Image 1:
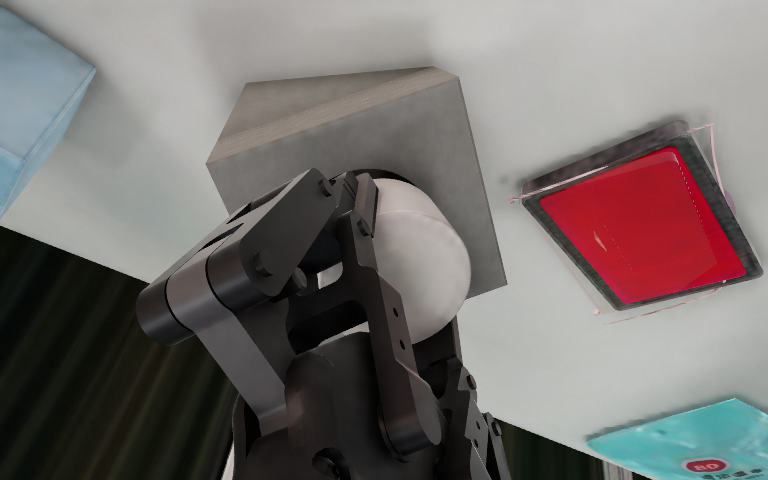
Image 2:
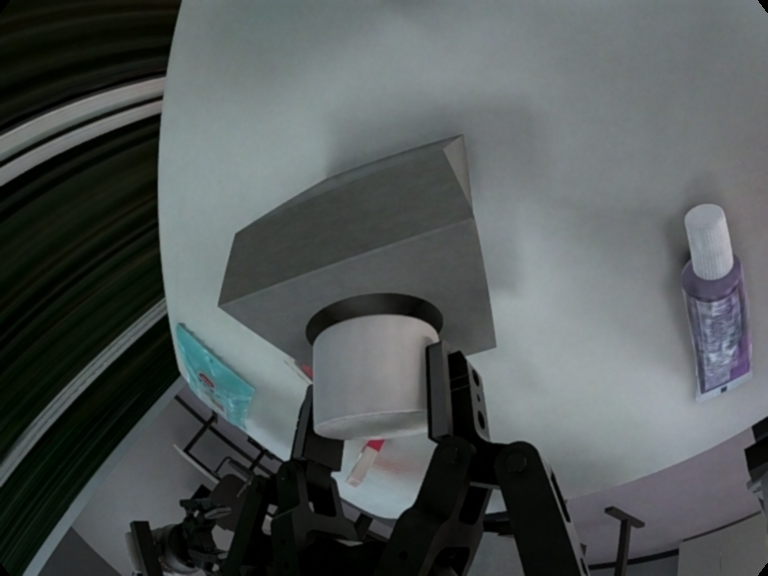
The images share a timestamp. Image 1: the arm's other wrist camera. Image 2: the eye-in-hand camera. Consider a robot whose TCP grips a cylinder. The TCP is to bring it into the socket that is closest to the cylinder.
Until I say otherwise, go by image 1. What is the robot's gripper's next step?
Move the cylinder 0.0044 m to the left and 0.0018 m nearer to the camera. Then slide it straight in.
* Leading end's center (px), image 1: [379, 241]
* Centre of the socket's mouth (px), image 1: [366, 237]
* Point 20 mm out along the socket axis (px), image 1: [373, 258]
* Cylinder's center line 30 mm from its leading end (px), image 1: [393, 274]
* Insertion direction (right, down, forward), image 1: [-0.16, -0.39, 0.91]
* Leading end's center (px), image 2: [375, 345]
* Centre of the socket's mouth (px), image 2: [375, 333]
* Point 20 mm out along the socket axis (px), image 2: [379, 377]
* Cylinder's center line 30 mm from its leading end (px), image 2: [382, 412]
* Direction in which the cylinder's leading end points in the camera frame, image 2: [-0.09, -0.81, 0.58]
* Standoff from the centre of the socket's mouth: 0.0033 m
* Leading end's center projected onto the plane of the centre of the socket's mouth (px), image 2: [375, 338]
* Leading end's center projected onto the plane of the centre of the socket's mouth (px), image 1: [378, 237]

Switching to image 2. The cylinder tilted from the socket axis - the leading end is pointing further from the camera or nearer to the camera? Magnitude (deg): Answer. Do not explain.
Nearer, 1 degree

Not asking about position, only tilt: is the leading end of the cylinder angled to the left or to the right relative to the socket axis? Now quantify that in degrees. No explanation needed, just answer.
Right, 1 degree

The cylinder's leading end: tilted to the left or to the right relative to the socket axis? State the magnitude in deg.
Right, 1 degree
